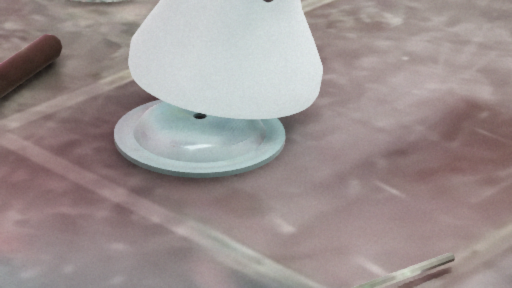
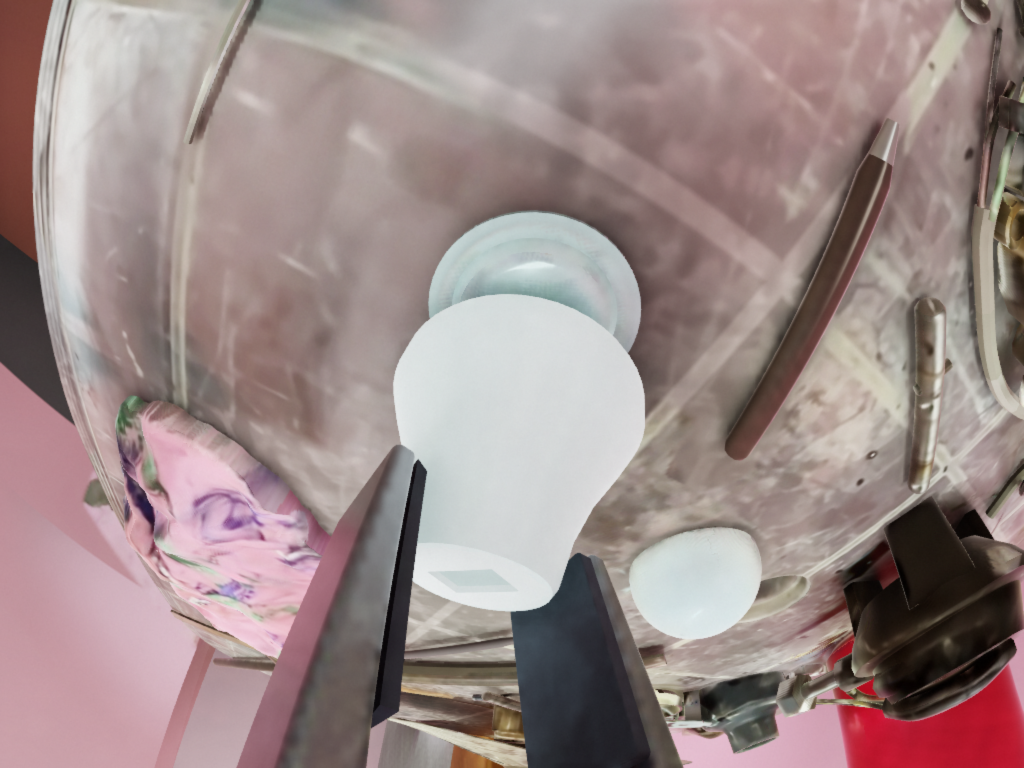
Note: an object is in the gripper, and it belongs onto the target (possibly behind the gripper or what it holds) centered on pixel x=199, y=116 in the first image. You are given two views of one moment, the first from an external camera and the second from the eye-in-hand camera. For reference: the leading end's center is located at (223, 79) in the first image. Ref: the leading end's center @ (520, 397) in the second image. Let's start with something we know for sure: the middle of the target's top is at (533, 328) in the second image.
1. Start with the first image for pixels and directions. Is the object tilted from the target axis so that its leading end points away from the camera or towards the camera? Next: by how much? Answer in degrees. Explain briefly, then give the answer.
Leading end at (223, 79)
20 mm back along its center line: (233, 17)
If it were straight, that would be at (224, 18)
The difference has a component of 1.2 px away from the camera
At about 1.33 px/mm, that's 1.2 / 1.33 = 0.9 mm
Its back end leans asin(0.9 / 20) = 3° that way, so its leading end points towards the camera
Answer: towards, 3°

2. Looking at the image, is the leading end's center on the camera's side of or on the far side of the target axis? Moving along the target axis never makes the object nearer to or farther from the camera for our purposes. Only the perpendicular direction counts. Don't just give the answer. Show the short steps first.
The first image: leading end at (223, 79), target at (199, 116)
The second image: leading end at (520, 397), target at (533, 328)
Let g be the gap along the axis, d the offset away from the first image's camera, and s the offset to the right in the first image
s ≈ 6.9 mm
In the first image it looks 11.0 mm out along the axis: 0.9 g + 0.44 d = 11.0
In the second image it looks 16.6 mm out along the axis: 0.51 g + 0.81 d + 0.29 s = 16.6
Solving: g = 4.9 mm, d = 14.9 mm
Answer: far side

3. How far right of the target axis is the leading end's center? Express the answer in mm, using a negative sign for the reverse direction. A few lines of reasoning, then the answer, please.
Leading end at (223, 79), target at (199, 116)
Gap along the axis ≈ 4.9 mm
Pushed straight on, it lands at (223, 94)
Its miss has a component of 23.2 px right
Scale that way ≈ 3.36 px/mm
Offset = 23.2 / 3.36 = 6.9 mm
Answer: 6.9

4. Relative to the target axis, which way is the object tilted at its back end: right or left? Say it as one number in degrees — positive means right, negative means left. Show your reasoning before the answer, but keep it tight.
Leading end at (223, 79)
20 mm back along its center line: (233, 17)
If it were straight, that would be at (224, 18)
The difference has a component of 8.8 px right
At about 3.38 px/mm, that's 8.8 / 3.38 = 2.6 mm
Its back end leans asin(2.6 / 20) = 7° that way, so its leading end points left
Answer: 7

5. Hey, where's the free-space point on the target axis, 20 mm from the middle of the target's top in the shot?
(200, 53)

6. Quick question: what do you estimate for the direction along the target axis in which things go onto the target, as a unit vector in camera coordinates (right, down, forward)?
[-0.02, 0.89, 0.46]

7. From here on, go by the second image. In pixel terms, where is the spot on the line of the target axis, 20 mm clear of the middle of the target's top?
(528, 381)

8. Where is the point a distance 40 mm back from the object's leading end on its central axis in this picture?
(481, 547)

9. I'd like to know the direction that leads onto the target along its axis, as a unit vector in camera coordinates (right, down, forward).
[0.08, -0.61, 0.79]

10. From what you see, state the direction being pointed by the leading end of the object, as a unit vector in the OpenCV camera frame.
[0.19, -0.66, 0.73]

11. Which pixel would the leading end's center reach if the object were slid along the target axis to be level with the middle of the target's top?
(522, 384)

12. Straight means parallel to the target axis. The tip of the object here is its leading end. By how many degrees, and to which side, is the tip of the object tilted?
6° to the right

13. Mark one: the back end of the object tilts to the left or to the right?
left

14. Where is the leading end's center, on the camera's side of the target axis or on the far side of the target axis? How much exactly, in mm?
far side, 16.4 mm
